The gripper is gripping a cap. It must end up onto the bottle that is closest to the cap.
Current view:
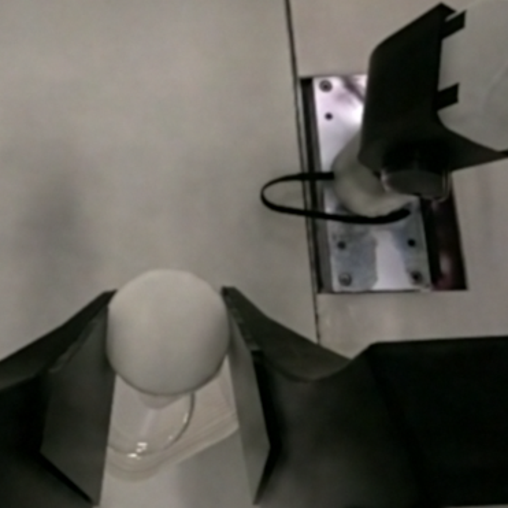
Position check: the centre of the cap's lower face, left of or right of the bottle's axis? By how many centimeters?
1.17 cm right

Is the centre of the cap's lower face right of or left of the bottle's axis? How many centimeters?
1.17 cm right

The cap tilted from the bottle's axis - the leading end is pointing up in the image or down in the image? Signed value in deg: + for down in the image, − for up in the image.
13

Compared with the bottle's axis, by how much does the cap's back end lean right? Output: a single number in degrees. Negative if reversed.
-1

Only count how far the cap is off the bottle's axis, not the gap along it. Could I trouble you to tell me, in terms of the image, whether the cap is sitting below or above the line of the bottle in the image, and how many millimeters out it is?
Above, 23.1 mm

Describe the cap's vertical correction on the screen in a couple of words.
Move it down
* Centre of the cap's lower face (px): x=168, y=334
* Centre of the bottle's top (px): x=134, y=403
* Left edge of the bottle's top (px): x=82, y=403
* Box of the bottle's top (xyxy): [82, 350, 186, 460]
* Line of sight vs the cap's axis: 11°
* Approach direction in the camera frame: [0.02, 0.17, 0.98]
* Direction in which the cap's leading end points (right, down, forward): [0.04, 0.39, 0.92]
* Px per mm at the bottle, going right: 3.0

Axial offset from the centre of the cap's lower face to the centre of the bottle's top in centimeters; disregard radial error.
Can't tell exactly when looking along the axis: roughly 0.00 to 1.40 cm. A look from the side would help.
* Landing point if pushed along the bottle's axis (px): x=169, y=333
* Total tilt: 13°
